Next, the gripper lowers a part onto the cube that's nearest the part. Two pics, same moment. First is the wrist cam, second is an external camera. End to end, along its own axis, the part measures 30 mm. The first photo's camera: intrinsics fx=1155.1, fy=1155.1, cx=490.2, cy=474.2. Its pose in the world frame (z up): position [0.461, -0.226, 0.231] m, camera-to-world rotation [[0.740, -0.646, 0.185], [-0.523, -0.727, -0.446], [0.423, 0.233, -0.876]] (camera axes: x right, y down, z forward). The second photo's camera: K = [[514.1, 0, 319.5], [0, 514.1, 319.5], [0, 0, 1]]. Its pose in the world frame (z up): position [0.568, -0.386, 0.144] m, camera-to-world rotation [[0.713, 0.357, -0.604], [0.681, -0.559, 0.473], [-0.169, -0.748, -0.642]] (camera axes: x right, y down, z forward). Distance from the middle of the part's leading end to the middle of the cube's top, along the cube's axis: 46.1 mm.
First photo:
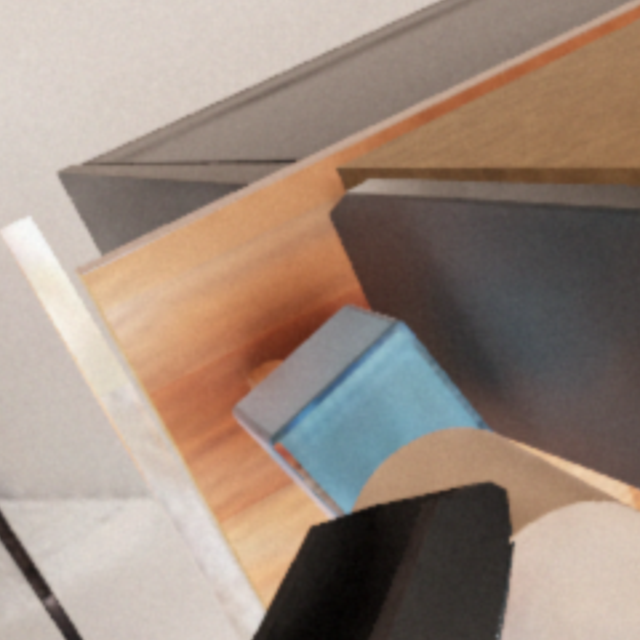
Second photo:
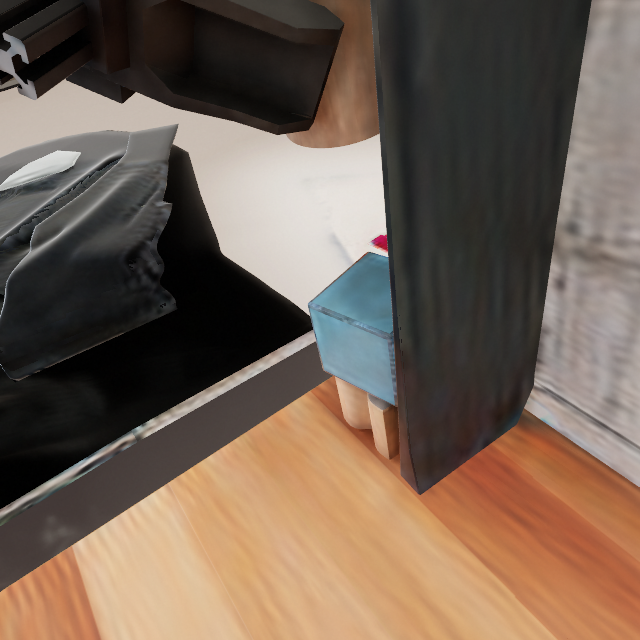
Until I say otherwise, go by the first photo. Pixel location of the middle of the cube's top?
(392, 444)
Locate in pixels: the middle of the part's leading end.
(447, 535)
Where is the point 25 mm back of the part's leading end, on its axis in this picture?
(550, 611)
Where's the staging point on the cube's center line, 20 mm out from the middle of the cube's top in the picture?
(438, 472)
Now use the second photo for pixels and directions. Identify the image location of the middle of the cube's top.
(378, 288)
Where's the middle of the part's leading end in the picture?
(344, 116)
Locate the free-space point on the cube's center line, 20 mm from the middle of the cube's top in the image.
(370, 228)
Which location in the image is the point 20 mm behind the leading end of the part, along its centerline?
(326, 27)
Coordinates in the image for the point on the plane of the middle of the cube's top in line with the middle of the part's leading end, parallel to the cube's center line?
(365, 271)
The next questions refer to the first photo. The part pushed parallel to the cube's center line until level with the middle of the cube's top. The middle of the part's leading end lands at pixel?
(338, 457)
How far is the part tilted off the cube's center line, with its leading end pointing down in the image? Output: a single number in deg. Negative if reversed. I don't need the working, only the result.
-4
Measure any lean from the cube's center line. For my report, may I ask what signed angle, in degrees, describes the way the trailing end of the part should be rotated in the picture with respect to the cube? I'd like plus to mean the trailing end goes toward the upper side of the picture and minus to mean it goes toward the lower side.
+4°
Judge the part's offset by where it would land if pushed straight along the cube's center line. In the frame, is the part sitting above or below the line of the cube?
Below
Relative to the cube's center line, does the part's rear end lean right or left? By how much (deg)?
Right, 4°
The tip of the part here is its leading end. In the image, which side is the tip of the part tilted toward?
Left
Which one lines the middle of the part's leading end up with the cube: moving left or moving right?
Right
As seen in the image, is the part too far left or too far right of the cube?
Too far left
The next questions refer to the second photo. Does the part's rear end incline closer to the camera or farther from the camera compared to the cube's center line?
Closer
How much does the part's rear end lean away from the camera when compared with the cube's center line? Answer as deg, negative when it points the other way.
-5
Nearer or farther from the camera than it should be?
farther
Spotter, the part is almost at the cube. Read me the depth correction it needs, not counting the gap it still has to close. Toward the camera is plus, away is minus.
+9.1 mm
